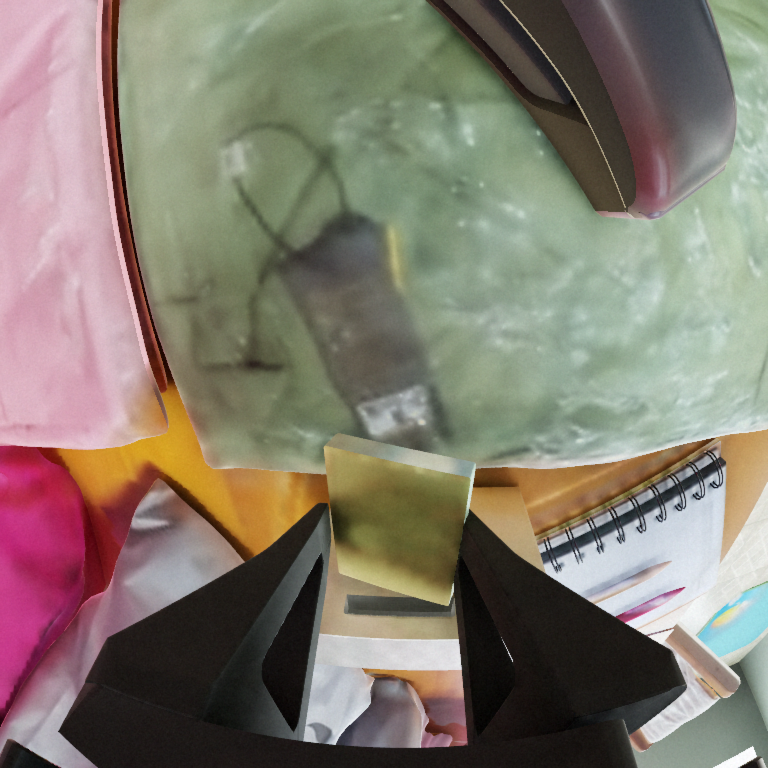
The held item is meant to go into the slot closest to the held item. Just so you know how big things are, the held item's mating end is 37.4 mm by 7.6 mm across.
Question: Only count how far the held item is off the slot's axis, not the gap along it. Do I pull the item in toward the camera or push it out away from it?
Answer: Push it out away from the camera, 0.9 mm.

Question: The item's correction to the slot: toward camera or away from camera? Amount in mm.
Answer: Away from camera, 0.9 mm.

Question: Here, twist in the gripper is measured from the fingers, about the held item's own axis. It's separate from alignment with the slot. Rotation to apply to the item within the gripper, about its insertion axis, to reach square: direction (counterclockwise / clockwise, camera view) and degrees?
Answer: counterclockwise, 21°

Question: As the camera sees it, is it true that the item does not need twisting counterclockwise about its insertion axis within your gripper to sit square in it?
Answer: No

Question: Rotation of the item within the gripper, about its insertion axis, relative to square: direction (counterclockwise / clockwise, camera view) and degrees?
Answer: clockwise, 21°

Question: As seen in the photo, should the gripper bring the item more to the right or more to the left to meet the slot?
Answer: It should bring it more to the right.

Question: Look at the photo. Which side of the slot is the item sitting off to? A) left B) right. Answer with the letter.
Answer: A

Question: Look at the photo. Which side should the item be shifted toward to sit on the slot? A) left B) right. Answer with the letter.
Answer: B

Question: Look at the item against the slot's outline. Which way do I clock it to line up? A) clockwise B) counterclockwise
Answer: B

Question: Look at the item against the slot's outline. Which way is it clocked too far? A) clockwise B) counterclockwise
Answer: A
